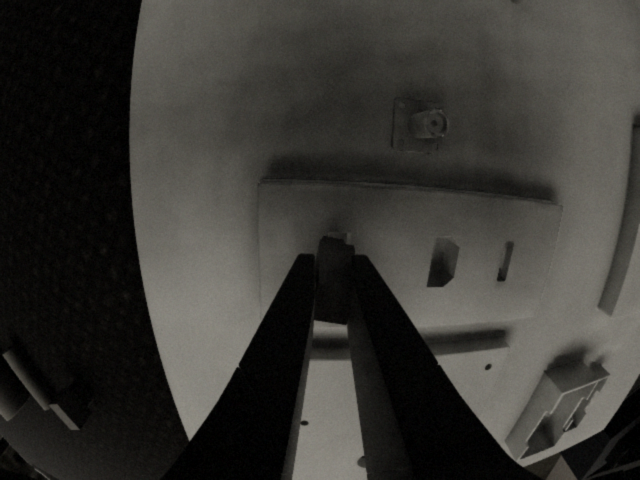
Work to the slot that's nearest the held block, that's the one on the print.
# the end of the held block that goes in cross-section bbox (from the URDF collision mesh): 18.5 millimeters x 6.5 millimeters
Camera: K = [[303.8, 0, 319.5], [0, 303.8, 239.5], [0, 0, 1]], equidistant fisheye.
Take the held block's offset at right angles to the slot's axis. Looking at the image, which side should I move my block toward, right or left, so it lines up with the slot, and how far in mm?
Right, 3.6 mm
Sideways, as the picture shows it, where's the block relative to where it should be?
Too far left
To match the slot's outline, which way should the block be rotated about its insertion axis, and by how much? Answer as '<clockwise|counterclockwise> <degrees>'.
counterclockwise 9
